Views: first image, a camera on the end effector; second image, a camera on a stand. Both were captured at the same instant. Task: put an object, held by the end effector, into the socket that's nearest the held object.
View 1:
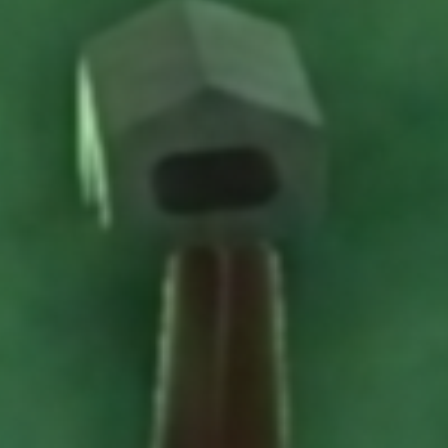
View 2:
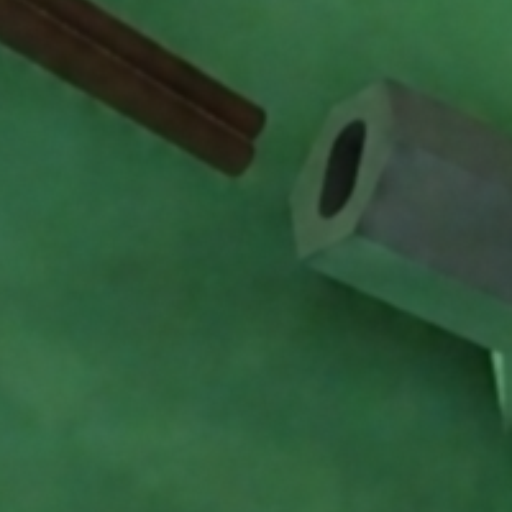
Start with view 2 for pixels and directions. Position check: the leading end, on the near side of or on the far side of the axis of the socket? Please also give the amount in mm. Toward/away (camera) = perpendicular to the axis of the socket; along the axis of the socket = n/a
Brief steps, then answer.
View 2: leading end at (251, 145), socket at (342, 168)
View 1: leading end at (223, 260), socket at (213, 181)
Let g be the gap along the axis, d the offset away from view 2's camera, and s the offset downward in view 2
s ≈ 1.6 mm
In view 2 it looks 8.5 mm out along the axis: 0.91 g + 0.42 d = 8.5
In view 1 it looks -0.8 mm across the axis (right is positive): -0.61 d + 0.79 s = -0.8
Solving: g = 7.8 mm, d = 3.4 mm
=> 3.4 mm to the far side

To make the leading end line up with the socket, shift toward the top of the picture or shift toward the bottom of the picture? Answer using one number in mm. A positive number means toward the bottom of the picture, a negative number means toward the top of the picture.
-1.6

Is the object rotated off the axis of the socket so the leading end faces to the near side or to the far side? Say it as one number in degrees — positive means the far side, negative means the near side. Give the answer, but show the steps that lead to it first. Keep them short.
If it were straight, the object would be seen about 66° from end-on
It's seen about 69° from end-on
Its rear end leans 69 - 66 = 3° to the far side, so its leading end points to the near side
=> -3

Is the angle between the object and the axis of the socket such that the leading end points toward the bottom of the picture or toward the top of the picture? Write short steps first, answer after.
Leading end at (251, 145)
20 mm back along its center line: (74, 39)
If it were straight, that would be at (67, 60)
The difference has a component of 22.7 px toward the top of the picture
At about 11.04 px/mm, that's 22.7 / 11.04 = 2.1 mm
Its rear end leans asin(2.1 / 20) = 6° that way, so its leading end points toward the bottom of the picture
=> Down
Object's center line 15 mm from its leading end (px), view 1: (221, 352)
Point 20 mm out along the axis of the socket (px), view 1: (243, 294)
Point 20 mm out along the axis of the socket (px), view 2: (160, 84)
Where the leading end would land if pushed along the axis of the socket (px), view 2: (321, 178)
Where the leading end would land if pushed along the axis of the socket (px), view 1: (212, 217)

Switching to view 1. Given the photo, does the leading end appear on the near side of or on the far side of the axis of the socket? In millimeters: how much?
3.7 mm to the far side

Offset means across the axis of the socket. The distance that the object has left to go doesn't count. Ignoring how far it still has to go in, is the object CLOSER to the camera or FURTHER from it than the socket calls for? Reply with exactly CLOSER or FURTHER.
FURTHER

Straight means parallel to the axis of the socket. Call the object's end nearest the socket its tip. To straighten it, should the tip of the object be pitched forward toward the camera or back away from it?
The tip should be pitched forward toward the camera.

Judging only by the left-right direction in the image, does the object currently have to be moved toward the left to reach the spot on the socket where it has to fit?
No

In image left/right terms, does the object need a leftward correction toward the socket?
No
